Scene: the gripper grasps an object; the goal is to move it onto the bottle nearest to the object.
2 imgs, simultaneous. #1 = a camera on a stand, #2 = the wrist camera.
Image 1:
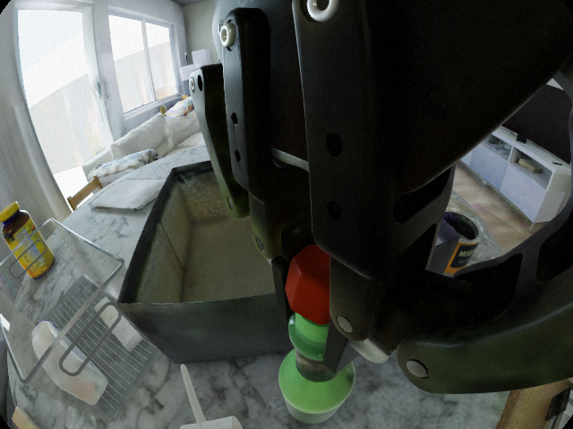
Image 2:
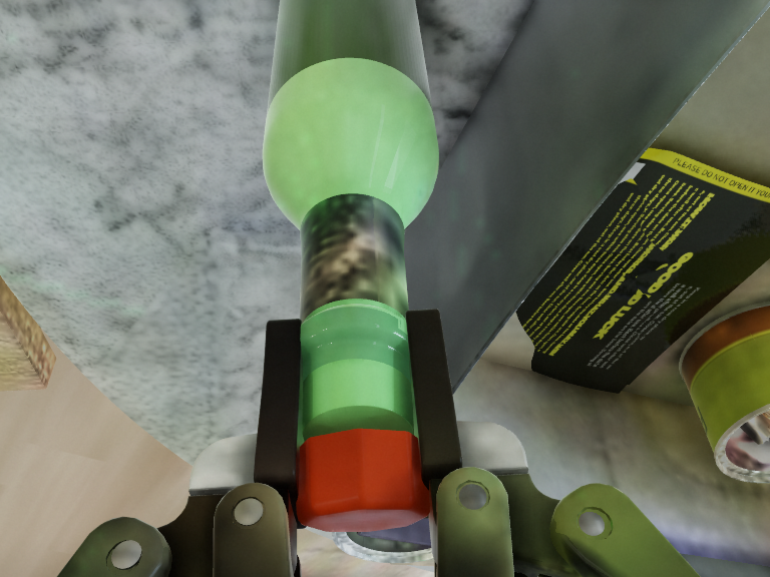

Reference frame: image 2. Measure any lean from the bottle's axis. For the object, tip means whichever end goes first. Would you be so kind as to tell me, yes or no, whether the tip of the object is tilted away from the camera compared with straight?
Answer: No
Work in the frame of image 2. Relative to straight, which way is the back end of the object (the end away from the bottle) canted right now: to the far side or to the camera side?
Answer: Far side
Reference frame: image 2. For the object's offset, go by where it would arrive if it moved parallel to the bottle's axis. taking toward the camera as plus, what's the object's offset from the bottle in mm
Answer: +2.4 mm
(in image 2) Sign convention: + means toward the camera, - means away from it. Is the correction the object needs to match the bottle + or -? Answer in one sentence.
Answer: The correction is -.
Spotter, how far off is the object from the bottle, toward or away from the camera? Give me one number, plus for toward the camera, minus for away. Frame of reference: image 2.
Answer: +2.4 mm
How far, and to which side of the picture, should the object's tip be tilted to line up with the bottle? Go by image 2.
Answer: 1.6° to the right
